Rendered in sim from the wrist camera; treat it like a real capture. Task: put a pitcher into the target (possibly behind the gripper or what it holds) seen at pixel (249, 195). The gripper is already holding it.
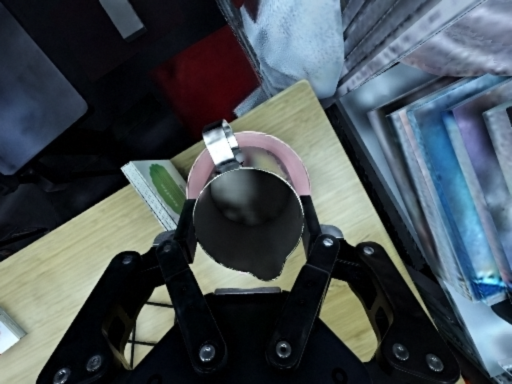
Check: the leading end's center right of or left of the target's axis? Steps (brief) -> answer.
Leading end at (250, 187), target at (249, 195)
Gap along the axis ≈ 13.1 mm
Pushed straight in, it lands at (250, 186)
Its miss has a component of 1.7 px right
Scale that way ≈ 1.0 px/mm
Offset = 1.7 / 1.0 = 1.7 mm
Final answer: Right
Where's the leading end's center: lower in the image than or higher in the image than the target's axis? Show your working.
Leading end at (250, 187), target at (249, 195)
Gap along the axis ≈ 13.1 mm
Pushed straight in, it lands at (250, 186)
Its miss has a component of 9.3 px up in the image
Scale that way ≈ 0.99 px/mm
Offset = 9.3 / 0.99 = 9.4 mm
Final answer: Higher
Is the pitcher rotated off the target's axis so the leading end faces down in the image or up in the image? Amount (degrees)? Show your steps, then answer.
Leading end at (250, 187)
50 mm back along its center line: (249, 205)
If it were straight, that would be at (248, 196)
The difference has a component of 9.0 px down in the image
At about 1.33 px/mm, that's 9.0 / 1.33 = 6.8 mm
Its rear end leans asin(6.8 / 50) = 8° that way, so its leading end points up in the image
Final answer: Up, 8 deg
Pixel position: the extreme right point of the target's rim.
(310, 195)
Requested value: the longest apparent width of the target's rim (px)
122 px
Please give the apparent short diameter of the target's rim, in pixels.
119 px
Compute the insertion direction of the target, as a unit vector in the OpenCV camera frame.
[0.01, -0.14, 0.99]
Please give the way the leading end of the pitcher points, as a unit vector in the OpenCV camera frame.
[-0.01, -0.28, 0.96]
